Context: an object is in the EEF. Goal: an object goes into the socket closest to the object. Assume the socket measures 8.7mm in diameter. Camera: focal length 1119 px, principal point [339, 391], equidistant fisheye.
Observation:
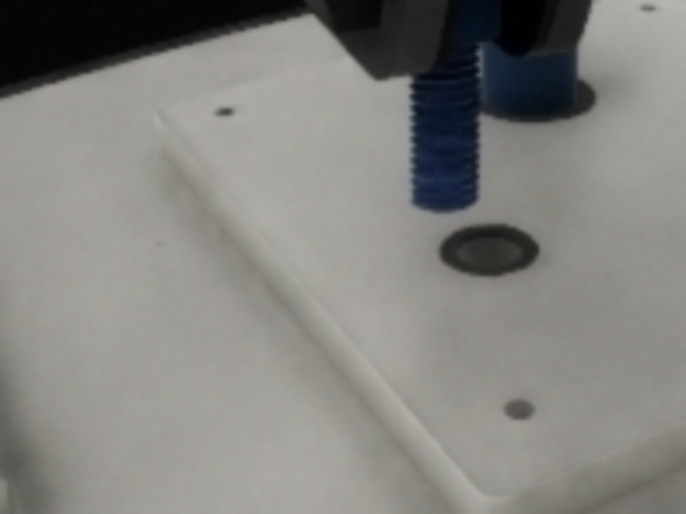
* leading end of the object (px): [445, 201]
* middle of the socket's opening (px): [489, 249]
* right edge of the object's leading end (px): [479, 202]
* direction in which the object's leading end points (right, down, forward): [0.03, 0.87, 0.49]
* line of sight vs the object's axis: 70.2 degrees
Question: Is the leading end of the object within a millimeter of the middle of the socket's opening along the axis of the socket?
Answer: no
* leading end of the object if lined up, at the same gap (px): [488, 173]
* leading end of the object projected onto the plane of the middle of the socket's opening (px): [447, 279]
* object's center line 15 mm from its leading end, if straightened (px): [440, 88]
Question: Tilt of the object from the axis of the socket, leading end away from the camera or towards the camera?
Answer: towards
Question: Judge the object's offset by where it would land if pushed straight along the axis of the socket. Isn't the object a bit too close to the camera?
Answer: Yes
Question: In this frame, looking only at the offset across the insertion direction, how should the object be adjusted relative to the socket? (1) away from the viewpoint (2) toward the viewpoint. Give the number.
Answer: 1
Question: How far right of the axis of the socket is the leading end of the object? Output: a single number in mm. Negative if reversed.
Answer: -5.4
